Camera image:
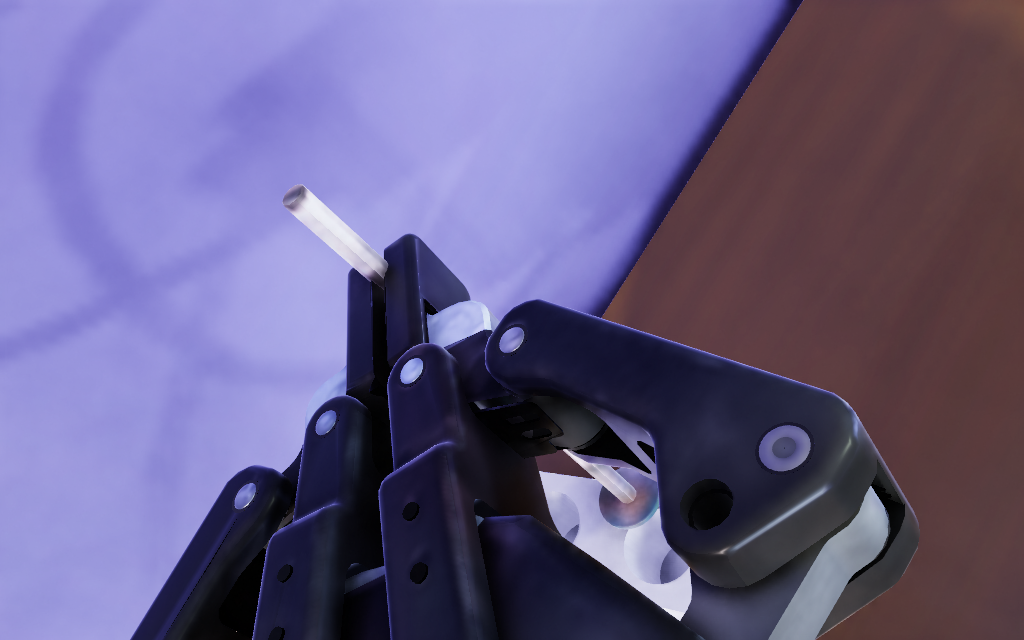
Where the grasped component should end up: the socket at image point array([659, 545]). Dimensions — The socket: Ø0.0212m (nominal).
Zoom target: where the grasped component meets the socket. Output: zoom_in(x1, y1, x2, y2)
zoom_in(540, 360, 770, 590)
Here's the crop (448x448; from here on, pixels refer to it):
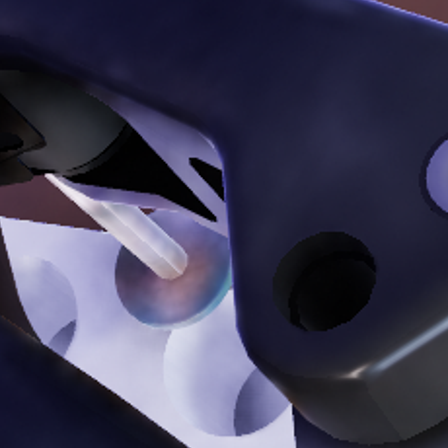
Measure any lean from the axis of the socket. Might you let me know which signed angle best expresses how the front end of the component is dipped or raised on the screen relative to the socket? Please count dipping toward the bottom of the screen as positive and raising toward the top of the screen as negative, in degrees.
+4°
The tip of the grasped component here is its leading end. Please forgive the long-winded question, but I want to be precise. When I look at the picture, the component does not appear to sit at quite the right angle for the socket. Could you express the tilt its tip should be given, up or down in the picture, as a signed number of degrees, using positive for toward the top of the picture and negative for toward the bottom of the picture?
+4°
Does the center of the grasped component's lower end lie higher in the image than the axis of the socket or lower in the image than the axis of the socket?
higher
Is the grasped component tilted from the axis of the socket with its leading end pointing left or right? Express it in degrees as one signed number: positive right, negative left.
3
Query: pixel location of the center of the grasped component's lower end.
[177, 268]
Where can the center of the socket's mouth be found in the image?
[232, 361]
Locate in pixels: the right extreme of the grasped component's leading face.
[238, 254]
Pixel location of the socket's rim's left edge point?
[163, 373]
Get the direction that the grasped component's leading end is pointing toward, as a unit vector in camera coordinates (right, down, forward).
[0.54, 0.53, 0.66]
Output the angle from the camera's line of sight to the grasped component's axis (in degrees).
35°
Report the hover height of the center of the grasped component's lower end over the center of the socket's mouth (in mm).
7.1 mm
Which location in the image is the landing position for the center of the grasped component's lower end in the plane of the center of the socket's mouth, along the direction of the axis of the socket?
[196, 284]
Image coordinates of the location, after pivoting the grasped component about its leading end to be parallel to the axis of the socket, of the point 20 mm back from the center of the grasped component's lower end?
[120, 218]
